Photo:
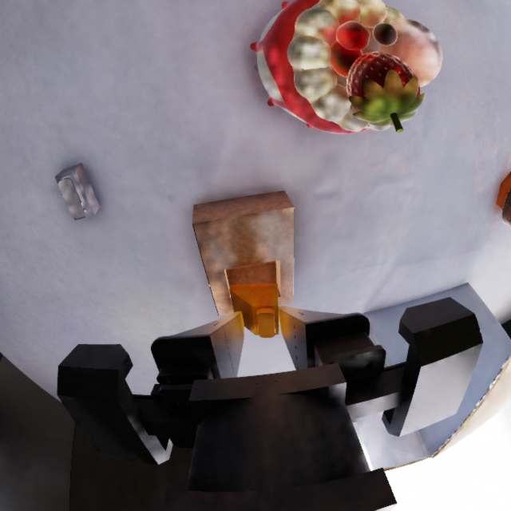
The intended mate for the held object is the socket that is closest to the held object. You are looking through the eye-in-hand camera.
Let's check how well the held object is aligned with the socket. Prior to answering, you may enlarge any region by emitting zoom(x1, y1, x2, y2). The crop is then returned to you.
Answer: zoom(180, 240, 290, 350)
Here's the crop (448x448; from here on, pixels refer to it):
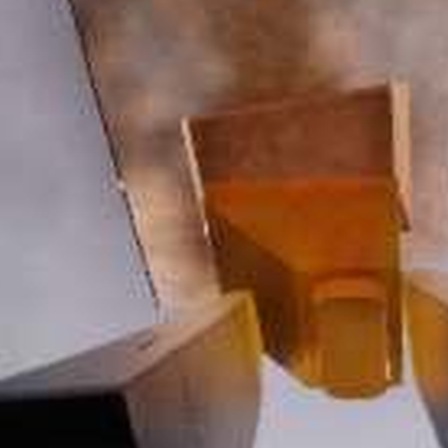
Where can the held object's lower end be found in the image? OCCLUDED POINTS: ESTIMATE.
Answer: (308, 245)
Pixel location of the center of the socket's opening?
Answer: (304, 180)
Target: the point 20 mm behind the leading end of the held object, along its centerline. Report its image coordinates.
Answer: (303, 338)
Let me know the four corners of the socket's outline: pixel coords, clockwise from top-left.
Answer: (180, 118), (407, 79), (411, 232), (214, 267)
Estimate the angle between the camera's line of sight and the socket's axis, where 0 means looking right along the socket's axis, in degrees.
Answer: 46.1 deg
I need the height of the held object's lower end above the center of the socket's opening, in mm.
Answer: 3.8 mm
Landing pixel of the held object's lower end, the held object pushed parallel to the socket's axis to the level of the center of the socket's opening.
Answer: (305, 228)
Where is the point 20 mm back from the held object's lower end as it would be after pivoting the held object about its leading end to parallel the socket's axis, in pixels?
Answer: (328, 338)
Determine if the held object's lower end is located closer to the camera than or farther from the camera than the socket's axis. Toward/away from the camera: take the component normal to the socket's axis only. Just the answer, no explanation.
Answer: farther
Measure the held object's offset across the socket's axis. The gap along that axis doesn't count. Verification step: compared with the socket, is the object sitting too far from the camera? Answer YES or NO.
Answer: YES
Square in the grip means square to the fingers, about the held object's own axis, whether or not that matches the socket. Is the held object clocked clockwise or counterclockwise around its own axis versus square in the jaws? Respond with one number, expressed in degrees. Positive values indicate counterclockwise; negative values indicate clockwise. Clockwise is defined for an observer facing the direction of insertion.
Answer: -2.3
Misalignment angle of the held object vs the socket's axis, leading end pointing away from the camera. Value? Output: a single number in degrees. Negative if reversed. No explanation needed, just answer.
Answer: 2.5
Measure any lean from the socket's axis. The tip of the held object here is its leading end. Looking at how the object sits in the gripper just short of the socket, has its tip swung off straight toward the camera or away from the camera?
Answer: Its tip has swung 2.5° away from the camera.
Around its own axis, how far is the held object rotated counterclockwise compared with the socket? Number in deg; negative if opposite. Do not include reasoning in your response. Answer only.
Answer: -0.5
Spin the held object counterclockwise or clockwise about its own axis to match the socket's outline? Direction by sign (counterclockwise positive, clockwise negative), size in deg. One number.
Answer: 0.5
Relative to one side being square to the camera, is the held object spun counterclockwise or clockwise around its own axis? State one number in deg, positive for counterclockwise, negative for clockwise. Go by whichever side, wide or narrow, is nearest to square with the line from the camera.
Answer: 6.5
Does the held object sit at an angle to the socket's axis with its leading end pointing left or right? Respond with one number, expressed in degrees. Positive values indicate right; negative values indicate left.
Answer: 11.4
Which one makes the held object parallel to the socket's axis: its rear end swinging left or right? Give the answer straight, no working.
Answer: right
